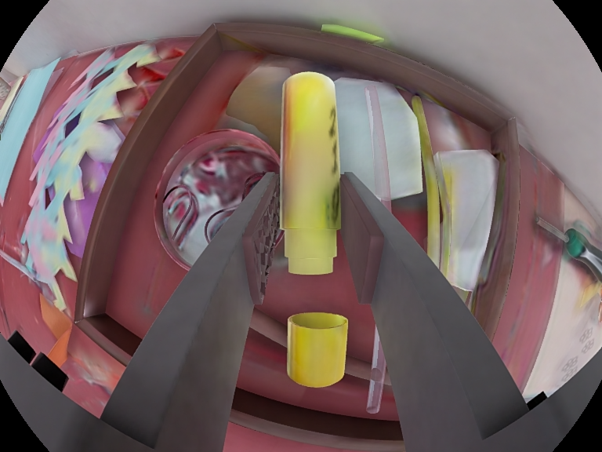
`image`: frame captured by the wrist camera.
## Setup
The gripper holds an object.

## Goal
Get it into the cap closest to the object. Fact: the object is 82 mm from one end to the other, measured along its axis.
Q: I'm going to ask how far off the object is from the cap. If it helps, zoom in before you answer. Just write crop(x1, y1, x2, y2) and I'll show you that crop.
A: crop(80, 100, 410, 430)
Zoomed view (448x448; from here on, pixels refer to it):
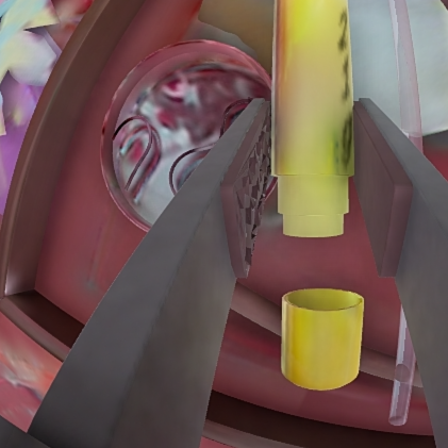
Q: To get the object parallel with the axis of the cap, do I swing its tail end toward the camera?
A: No
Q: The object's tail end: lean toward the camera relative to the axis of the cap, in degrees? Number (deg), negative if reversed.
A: 2.5
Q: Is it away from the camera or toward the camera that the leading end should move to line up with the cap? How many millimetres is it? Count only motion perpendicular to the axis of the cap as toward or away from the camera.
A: Away, 1.0 mm
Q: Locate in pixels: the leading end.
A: (313, 232)
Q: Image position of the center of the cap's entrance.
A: (323, 298)
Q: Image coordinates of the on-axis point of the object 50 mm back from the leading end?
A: (311, 65)
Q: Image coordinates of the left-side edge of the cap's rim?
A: (287, 297)
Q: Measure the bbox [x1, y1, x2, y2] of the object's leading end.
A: [283, 229, 343, 237]
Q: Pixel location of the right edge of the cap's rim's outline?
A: (359, 299)
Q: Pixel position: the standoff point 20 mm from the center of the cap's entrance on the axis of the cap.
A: (325, 232)
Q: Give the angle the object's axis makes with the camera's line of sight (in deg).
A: 82.3°
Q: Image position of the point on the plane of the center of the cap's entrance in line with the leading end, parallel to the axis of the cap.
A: (311, 299)
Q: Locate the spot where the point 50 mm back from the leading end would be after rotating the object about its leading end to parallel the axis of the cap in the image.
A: (315, 67)
